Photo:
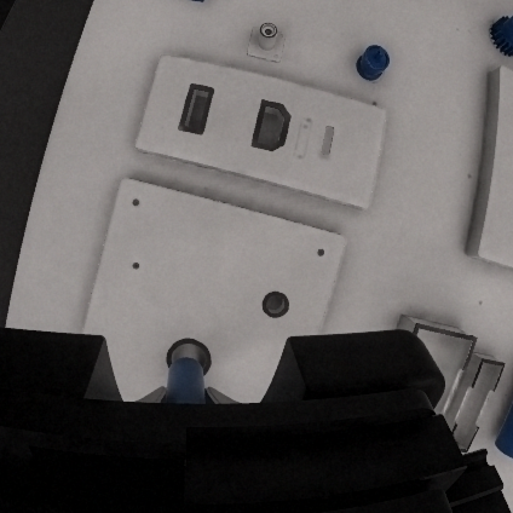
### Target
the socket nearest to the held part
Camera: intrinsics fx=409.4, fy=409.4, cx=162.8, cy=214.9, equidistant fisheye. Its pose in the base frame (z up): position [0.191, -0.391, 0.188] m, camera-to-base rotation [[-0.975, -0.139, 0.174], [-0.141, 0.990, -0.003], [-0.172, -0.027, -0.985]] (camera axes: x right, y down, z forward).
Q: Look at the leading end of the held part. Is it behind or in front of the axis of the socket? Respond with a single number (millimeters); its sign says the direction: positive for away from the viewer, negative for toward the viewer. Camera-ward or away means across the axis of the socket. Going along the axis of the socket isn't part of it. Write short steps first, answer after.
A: Leading end at (185, 372), socket at (188, 360)
Gap along the axis ≈ 8.6 mm
Pushed straight in, it lands at (187, 366)
Its miss has a component of 6.6 px away from the viewer
Scale that way ≈ 1.91 px/mm
Offset = 6.6 / 1.91 = 3.5 mm
Answer: 3.5
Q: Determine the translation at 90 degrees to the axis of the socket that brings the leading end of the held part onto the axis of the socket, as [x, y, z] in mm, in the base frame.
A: [0.1, -3.5, 0.0]
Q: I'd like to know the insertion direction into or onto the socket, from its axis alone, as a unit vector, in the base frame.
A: [0.00, 0.00, -1.00]
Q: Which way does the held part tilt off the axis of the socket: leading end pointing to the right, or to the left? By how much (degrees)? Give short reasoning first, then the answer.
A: Leading end at (185, 372)
30 mm back along its center line: (185, 400)
If it were straight, that would be at (176, 398)
The difference has a component of 9.2 px to the right
At about 2.52 px/mm, that's 9.2 / 2.52 = 3.7 mm
Its rear end leans asin(3.7 / 30) = 7° that way, so its leading end points to the left
Answer: 7° left
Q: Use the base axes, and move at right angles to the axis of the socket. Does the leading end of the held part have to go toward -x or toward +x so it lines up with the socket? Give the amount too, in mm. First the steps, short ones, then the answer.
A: Move to the right ≈ -0.7 mm, along [-0.99, 0.16, 0.00]
Move away from the viewer ≈ -3.4 mm, along [0.16, 0.99, 0.00]
x: -0.7 × -0.99 + -3.4 × 0.16 = 0.1 mm
Answer: 0.1 mm +x
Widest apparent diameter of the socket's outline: 35 px
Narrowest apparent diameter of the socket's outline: 33 px
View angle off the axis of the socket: 20°
